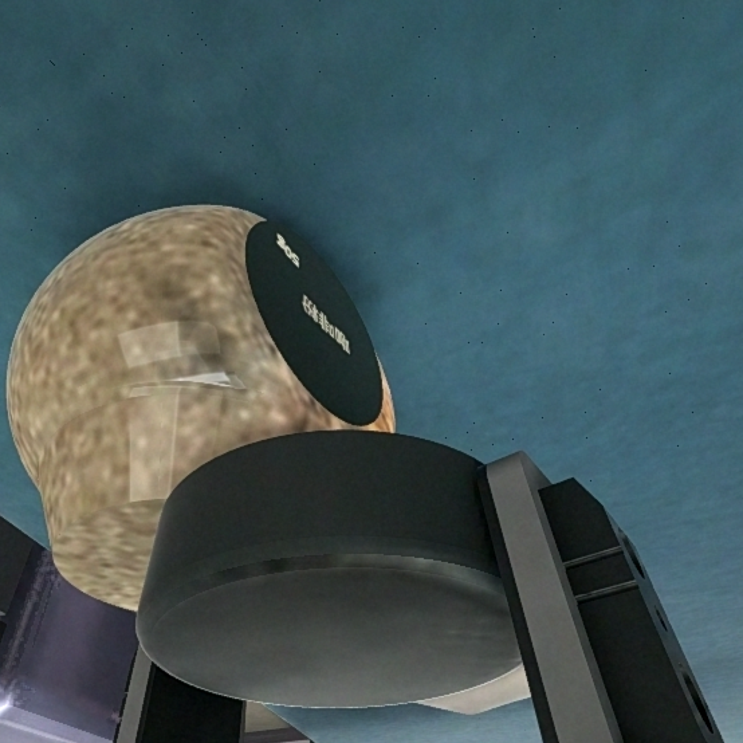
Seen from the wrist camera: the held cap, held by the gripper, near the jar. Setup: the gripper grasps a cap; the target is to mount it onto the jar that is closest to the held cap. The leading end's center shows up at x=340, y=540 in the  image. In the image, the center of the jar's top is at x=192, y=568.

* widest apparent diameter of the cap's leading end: 359 px
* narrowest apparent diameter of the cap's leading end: 183 px
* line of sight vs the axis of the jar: 66°
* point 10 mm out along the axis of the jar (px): x=185, y=619
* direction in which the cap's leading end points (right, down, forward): [-0.01, -0.68, 0.73]
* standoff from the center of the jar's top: 0.22 cm
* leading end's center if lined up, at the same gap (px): x=191, y=579
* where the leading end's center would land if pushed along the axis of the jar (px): x=339, y=529
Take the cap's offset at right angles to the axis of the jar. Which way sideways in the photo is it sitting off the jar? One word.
right
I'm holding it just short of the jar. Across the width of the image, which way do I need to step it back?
To the left.
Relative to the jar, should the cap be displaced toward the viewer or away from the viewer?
Away from the viewer
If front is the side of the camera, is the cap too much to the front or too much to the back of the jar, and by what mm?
Too much to the front, 17.2 mm.
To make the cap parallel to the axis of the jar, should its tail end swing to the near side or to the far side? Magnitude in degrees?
1° to the far side
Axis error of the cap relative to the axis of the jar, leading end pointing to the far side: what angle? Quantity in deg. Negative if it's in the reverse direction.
+1
